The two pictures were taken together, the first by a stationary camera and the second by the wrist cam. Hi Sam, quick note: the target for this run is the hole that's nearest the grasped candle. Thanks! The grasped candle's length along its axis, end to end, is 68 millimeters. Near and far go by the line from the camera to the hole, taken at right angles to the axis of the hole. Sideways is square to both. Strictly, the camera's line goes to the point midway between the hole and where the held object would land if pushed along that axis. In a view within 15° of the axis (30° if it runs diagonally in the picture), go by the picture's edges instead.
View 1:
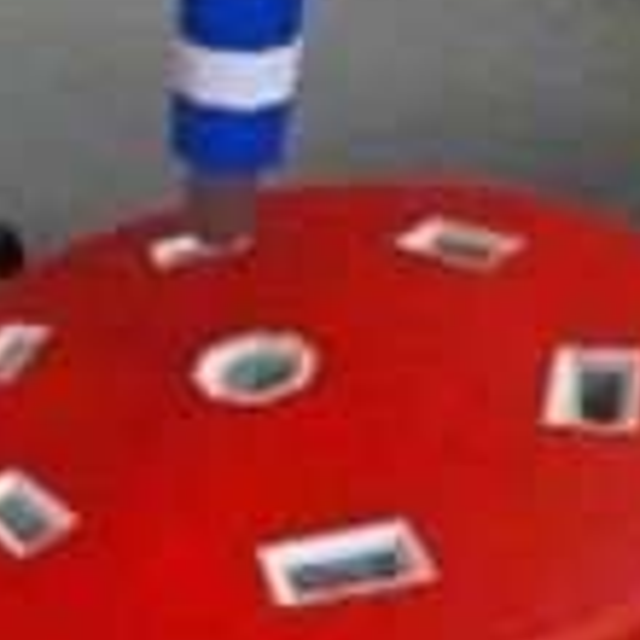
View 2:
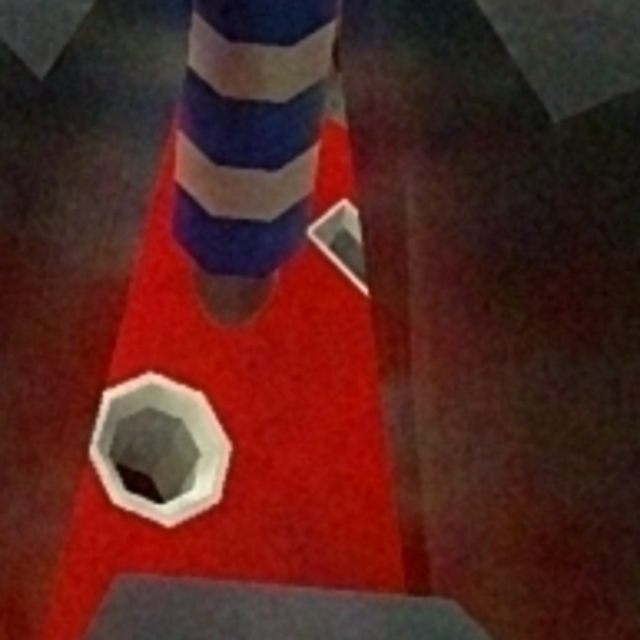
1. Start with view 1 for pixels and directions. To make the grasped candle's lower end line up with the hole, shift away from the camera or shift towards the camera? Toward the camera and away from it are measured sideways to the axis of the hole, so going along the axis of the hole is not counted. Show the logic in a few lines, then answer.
View 1: bottom at (217, 236), hole at (253, 366)
View 2: bottom at (231, 302), hole at (160, 446)
Let g be the gap along the axis, d the offset away from view 1's camera, and s the offset to the right in view 1
s ≈ -0.8 mm
In view 1 it looks 15.3 mm out along the axis: 0.84 g + 0.55 d = 15.3
In view 2 it looks 13.3 mm out along the axis: 0.56 g - 0.66 d - 0.5 s = 13.3
Solving: g = 19.9 mm, d = -2.6 mm
=> Away

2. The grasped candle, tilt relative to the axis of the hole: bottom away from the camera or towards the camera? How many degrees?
Away, 5 degrees

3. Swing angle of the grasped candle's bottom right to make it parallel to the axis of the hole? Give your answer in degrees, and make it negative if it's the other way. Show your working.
Bottom at (217, 236)
20 mm back along its center line: (233, 75)
If it were straight, that would be at (181, 76)
The difference has a component of 50.7 px right
At about 9.69 px/mm, that's 50.7 / 9.69 = 5.2 mm
Its back end leans asin(5.2 / 20) = 15° that way, so its bottom points left
=> 15

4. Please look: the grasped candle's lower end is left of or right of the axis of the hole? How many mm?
Left, 0.8 mm

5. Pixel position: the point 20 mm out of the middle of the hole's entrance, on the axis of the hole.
(222, 224)

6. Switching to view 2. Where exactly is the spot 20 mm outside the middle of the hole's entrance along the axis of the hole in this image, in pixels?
(228, 326)

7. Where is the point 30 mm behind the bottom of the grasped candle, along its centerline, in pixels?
(255, 70)

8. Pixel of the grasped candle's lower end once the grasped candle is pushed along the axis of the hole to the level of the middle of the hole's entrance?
(164, 420)

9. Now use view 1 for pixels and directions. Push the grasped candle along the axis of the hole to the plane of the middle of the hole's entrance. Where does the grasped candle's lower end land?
(249, 378)
